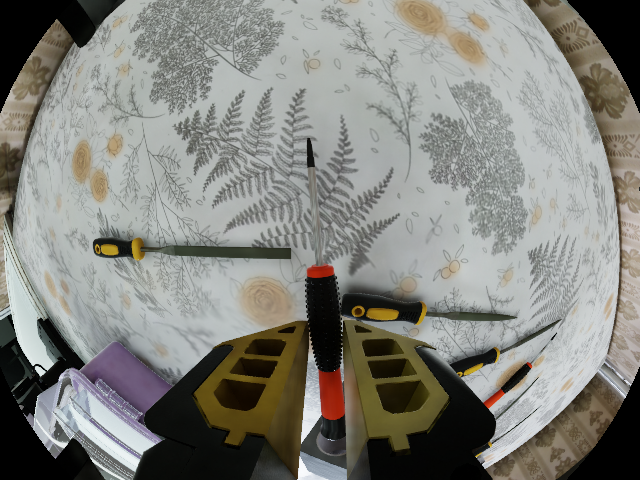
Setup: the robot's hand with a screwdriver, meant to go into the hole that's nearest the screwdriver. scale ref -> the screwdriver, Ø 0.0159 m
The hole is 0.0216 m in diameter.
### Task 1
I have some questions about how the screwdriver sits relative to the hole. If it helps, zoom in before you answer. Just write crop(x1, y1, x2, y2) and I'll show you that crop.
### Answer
crop(250, 330, 400, 480)
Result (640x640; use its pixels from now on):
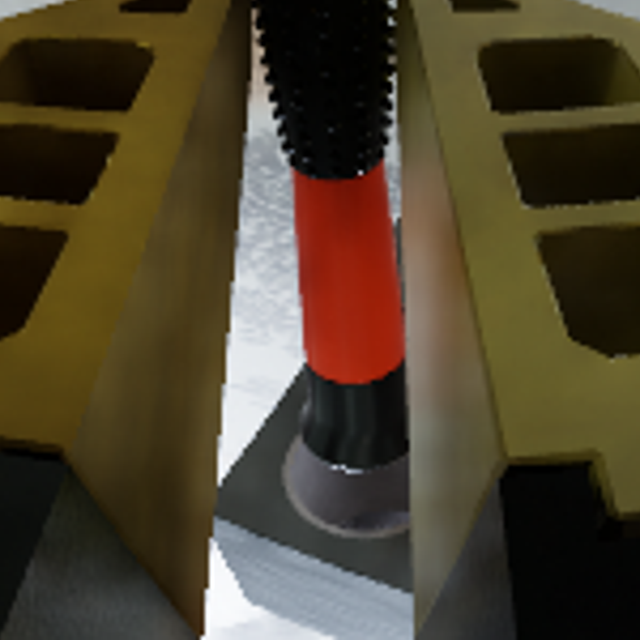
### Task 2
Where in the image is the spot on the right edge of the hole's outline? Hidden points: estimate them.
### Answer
(445, 454)
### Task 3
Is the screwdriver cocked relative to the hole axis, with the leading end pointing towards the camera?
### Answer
Yes
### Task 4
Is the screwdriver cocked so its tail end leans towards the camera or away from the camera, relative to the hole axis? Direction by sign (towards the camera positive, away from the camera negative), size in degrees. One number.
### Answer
-9
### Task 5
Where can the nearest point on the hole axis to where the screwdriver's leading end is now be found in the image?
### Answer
(360, 419)
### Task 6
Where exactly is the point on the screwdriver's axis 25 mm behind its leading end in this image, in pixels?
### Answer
(350, 305)
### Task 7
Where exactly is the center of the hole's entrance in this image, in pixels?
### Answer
(368, 467)
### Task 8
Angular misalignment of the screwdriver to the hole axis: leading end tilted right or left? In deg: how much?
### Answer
2° left
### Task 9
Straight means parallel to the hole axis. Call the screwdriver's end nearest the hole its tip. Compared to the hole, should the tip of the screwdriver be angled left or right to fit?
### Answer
Right.
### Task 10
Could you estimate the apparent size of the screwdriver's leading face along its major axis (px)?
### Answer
124
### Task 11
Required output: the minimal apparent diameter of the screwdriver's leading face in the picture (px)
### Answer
87
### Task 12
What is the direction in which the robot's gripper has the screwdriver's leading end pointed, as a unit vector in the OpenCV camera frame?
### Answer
[0.09, 0.99, 0.09]
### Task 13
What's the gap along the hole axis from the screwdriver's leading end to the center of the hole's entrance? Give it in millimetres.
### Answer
15.5 mm
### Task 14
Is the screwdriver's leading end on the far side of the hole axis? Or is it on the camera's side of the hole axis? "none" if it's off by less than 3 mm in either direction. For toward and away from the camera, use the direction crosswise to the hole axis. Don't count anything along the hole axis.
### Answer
none
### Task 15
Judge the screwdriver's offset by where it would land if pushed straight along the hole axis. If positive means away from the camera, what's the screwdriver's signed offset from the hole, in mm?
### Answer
-1.9 mm
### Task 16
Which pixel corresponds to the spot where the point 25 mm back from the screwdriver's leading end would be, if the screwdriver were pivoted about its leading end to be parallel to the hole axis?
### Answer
(346, 331)
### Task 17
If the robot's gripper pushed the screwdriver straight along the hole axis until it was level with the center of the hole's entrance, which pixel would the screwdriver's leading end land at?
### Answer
(370, 478)
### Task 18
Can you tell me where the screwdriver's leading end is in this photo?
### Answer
(362, 430)
